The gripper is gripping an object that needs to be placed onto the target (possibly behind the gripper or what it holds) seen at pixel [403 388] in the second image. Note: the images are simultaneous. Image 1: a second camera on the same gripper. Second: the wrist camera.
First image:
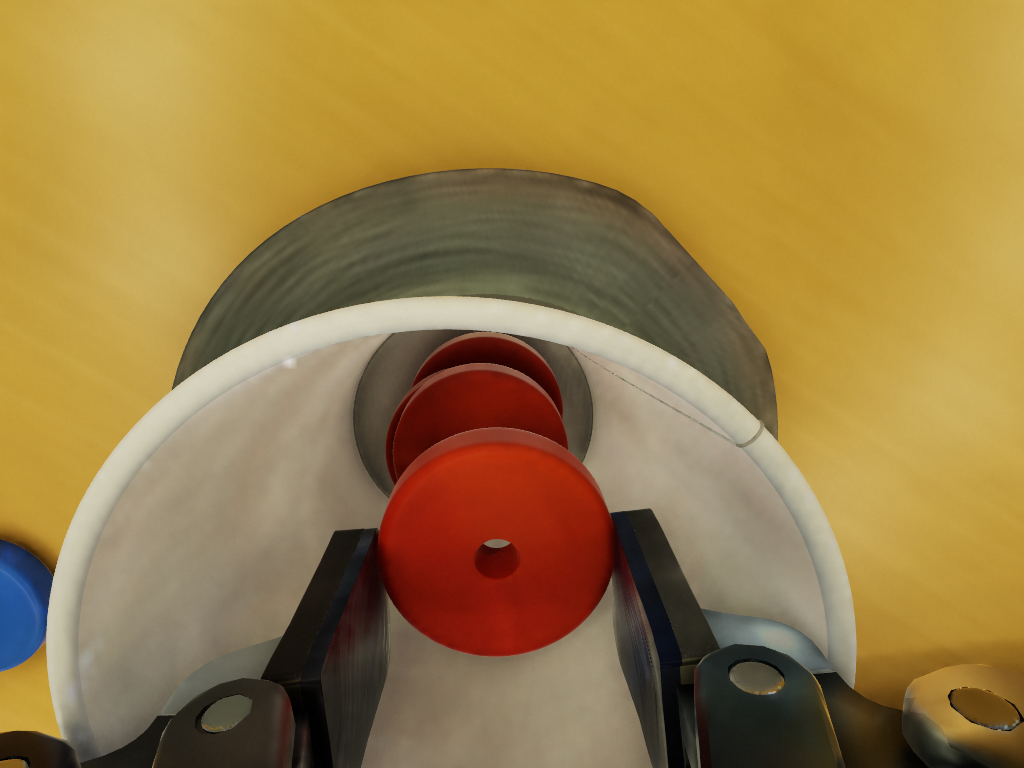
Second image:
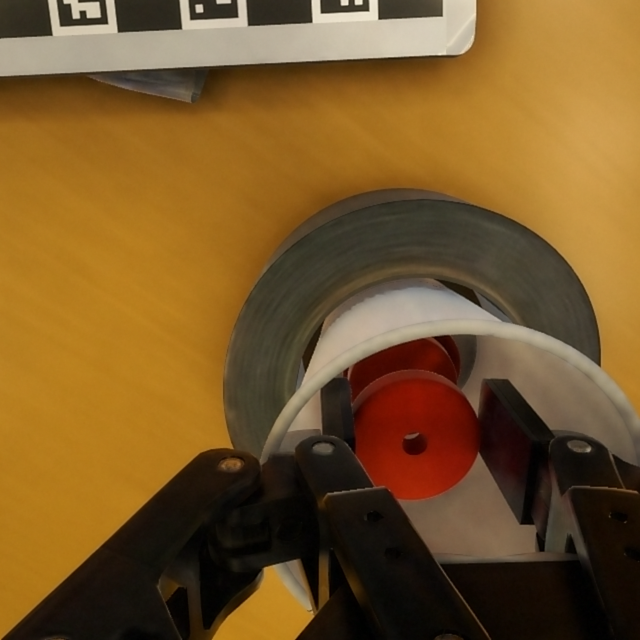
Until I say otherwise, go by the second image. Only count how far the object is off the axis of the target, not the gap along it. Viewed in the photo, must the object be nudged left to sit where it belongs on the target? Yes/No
No
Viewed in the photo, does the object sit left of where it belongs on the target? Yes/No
Yes
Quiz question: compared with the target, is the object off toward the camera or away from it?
Toward it
